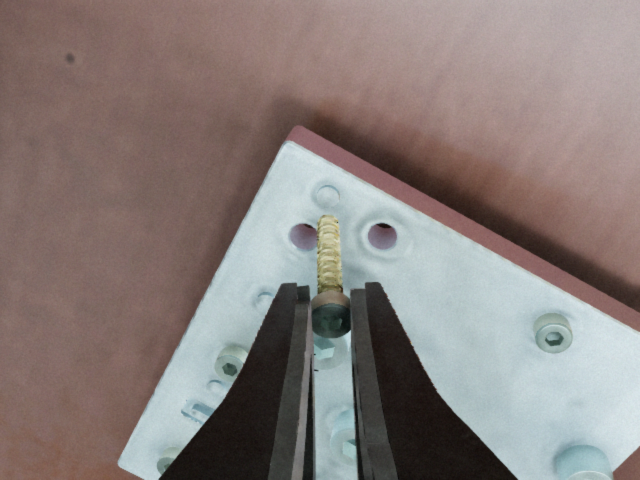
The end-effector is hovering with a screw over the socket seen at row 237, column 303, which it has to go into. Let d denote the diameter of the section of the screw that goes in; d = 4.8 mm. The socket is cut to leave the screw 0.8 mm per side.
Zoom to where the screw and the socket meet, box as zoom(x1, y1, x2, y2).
zoom(240, 140, 410, 310)
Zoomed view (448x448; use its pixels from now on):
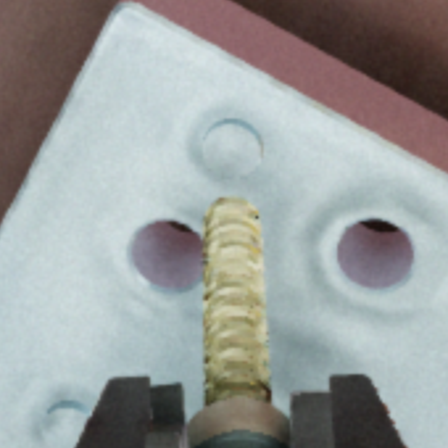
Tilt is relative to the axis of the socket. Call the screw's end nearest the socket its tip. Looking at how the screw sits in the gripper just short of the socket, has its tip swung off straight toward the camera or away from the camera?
Its tip has swung 4° toward the camera.
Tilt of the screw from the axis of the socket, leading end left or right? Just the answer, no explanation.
left
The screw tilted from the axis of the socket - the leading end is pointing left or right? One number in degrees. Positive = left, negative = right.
11
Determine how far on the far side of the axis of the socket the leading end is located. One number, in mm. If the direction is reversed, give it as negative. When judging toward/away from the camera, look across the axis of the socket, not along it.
-7.7
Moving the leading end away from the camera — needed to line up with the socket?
yes
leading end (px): (231, 213)
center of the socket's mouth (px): (168, 256)
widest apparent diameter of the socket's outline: 76 px
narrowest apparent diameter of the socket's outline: 67 px
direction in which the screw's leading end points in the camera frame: [-0.01, -0.55, 0.84]
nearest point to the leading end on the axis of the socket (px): (160, 274)
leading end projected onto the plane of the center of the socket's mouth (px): (237, 196)
